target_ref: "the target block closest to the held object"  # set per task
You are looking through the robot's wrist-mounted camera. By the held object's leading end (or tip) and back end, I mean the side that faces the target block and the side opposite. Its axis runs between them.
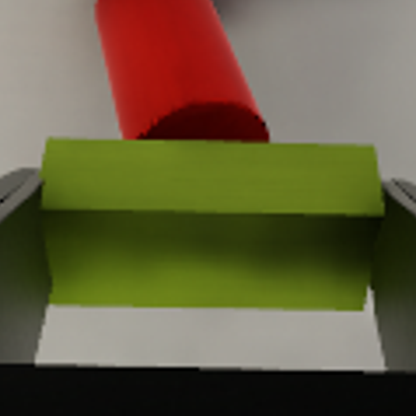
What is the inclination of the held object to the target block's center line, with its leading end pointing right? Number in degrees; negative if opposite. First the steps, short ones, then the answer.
Leading end at (210, 192)
10 mm back along its center line: (208, 245)
If it were straight, that would be at (224, 236)
The difference has a component of 17.9 px left
At about 6.61 px/mm, that's 17.9 / 6.61 = 2.7 mm
Its back end leans asin(2.7 / 10) = 16° that way, so its leading end points right
=> 16
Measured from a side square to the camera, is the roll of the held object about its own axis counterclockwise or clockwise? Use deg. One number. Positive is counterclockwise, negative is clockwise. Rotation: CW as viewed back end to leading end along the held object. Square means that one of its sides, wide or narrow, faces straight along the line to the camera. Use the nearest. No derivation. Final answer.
0
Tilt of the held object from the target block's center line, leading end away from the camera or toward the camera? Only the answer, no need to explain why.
Toward
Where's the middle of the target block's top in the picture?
(201, 159)
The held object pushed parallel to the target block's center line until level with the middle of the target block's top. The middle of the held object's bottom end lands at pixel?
(199, 159)
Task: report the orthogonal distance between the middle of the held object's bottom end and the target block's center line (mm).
0.4 mm
